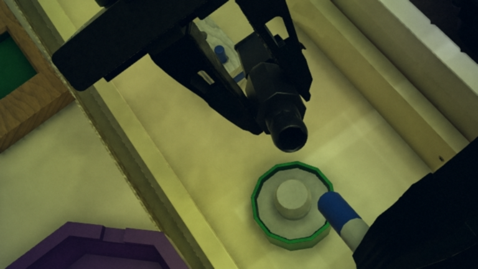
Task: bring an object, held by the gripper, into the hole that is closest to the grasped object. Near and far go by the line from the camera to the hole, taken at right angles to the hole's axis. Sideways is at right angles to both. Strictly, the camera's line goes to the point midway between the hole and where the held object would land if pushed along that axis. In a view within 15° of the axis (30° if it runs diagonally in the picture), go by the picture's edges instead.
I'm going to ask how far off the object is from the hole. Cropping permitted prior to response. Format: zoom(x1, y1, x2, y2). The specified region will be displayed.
zoom(210, 59, 420, 269)
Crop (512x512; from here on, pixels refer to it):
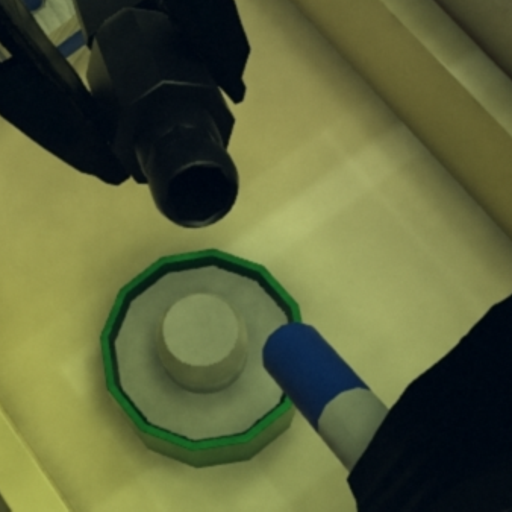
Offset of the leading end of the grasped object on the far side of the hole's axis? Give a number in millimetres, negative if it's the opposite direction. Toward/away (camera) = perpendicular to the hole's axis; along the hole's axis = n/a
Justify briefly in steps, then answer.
Leading end at [287, 346], hole at [199, 195]
Gap along the axis ≈ 34.9 mm
Pushed straight in, it lands at [224, 208]
Its miss has a component of 21.6 px away from the camera
Scale that way ≈ 5.15 px/mm
Offset = 21.6 / 5.15 = 4.2 mm
Answer: 4.2
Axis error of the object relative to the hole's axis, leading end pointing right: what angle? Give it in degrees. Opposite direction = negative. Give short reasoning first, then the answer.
Leading end at [287, 346]
20 mm back along its center line: [361, 431]
If it were straight, that would be at [334, 447]
The difference has a component of 31.2 px right
At about 8.09 px/mm, that's 31.2 / 8.09 = 3.9 mm
Its rear end leans asin(3.9 / 20) = 11° that way, so its leading end points left
Answer: -11
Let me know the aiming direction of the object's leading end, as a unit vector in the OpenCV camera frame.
[-0.32, -0.43, 0.85]
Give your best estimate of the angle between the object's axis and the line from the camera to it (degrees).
43°
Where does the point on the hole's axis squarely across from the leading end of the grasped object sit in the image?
[259, 333]
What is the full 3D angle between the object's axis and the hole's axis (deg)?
11°
